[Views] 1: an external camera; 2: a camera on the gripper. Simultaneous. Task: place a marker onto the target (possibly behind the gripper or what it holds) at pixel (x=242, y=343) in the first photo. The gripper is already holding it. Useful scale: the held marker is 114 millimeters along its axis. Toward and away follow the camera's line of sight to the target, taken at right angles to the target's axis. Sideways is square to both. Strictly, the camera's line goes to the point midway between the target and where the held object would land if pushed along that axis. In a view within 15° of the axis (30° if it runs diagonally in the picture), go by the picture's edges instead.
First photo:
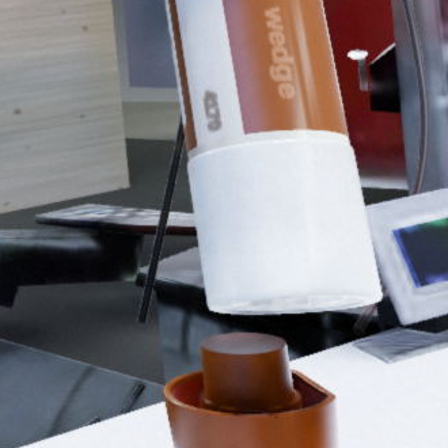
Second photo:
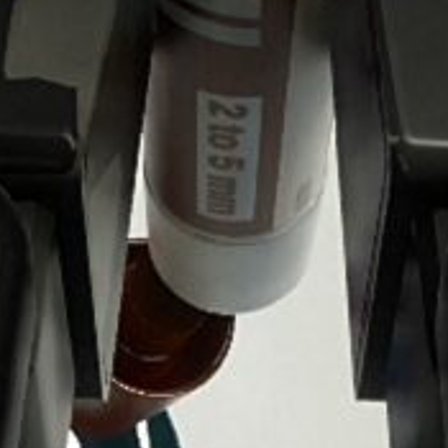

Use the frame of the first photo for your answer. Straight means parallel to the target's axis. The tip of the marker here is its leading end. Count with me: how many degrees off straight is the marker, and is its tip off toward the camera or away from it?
19.2 degrees, toward the camera.
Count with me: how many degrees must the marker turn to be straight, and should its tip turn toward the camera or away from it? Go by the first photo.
19.2 degrees, away from the camera.
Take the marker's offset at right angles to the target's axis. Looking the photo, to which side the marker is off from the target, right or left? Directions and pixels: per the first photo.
Right
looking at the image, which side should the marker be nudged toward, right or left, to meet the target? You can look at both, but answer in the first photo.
left
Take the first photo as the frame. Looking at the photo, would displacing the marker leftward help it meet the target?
Yes
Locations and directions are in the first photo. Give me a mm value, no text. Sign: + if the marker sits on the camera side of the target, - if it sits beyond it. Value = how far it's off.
4.0
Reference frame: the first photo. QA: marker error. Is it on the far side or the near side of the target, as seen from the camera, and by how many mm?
Near side, 4.0 mm
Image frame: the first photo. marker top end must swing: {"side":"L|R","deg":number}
{"side":"R","deg":2.3}
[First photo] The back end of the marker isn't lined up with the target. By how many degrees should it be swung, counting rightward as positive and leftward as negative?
+2.3°
